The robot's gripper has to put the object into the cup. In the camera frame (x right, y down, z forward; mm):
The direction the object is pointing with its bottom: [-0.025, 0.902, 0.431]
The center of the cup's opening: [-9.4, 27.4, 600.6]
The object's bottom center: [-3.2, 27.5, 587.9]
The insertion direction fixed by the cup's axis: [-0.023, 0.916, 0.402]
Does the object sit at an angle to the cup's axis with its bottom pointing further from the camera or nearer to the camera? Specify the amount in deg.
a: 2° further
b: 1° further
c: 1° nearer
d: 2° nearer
a
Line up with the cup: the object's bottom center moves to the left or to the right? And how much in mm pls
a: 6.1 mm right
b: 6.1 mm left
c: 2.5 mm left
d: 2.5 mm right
b
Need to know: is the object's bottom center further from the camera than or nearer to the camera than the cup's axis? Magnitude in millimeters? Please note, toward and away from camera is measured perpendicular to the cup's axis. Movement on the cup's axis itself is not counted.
11.6 mm nearer
